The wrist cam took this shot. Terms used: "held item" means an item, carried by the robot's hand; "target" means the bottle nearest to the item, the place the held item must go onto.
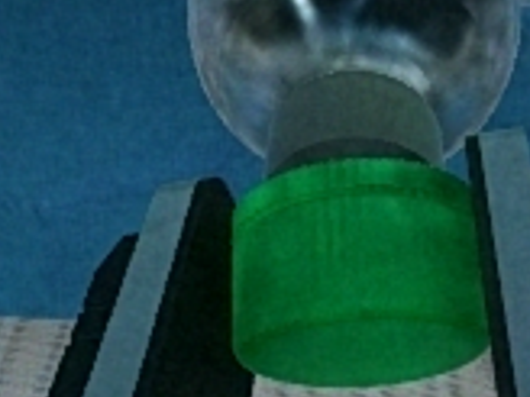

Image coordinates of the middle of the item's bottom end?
(357,217)

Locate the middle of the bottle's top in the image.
(355,211)

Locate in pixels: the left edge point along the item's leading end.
(233,223)

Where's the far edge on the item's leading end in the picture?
(355,265)

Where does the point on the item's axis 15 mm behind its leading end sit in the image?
(364,335)

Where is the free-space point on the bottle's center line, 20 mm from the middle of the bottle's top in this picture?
(355,330)

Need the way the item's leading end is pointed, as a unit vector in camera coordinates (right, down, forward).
[-0.06, -0.87, 0.49]

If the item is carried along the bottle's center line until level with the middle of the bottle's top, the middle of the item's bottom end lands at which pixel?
(357,181)

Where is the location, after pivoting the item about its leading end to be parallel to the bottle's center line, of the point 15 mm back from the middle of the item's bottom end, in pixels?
(358,312)

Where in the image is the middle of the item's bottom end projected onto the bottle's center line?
(355,248)

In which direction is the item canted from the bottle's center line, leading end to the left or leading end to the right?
left

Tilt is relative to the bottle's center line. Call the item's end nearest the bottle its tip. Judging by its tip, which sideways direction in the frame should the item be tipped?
Right

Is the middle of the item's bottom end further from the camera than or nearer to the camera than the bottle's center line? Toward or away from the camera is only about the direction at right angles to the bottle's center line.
nearer

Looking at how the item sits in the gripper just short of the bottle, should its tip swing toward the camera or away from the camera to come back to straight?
Its tip should swing 20° away from the camera.

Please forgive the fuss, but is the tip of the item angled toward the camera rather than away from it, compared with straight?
Yes
